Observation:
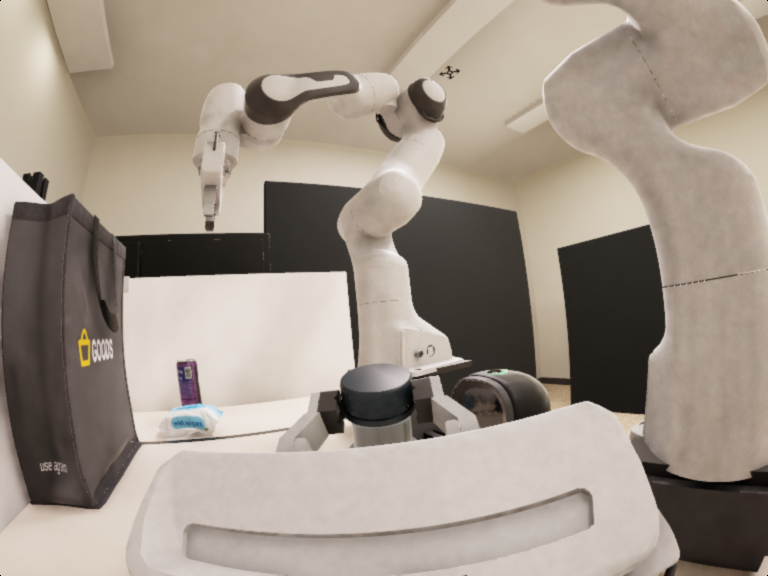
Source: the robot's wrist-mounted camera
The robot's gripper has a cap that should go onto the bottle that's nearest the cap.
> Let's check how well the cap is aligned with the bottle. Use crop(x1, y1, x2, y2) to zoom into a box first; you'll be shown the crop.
crop(310, 330, 430, 450)
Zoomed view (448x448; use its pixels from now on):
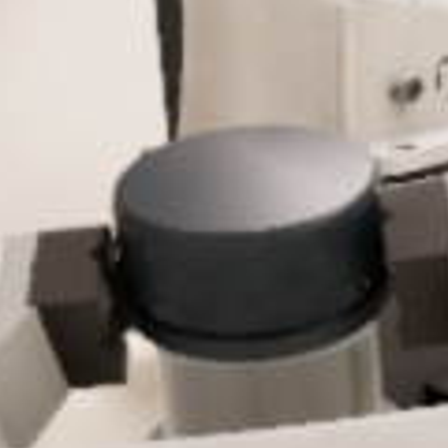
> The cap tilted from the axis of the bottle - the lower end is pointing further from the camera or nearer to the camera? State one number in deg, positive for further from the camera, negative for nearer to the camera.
15
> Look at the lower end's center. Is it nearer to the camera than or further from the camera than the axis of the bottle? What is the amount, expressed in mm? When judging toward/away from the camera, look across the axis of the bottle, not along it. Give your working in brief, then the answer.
Lower end at [257, 290], bottle at [264, 330]
Gap along the axis ≈ 6.4 mm
Pushed straight on, it lands at [262, 331]
Its miss has a component of 0.6 px nearer to the camera
Scale that way ≈ 1.92 px/mm
Offset = 0.6 / 1.92 = 0.3 mm
=> 0.3 mm nearer
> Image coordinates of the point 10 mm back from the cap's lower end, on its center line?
[251, 230]
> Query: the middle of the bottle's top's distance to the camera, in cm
18.6 cm
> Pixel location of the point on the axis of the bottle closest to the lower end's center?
[260, 289]
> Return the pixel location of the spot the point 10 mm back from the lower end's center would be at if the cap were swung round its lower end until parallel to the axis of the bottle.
[251, 224]
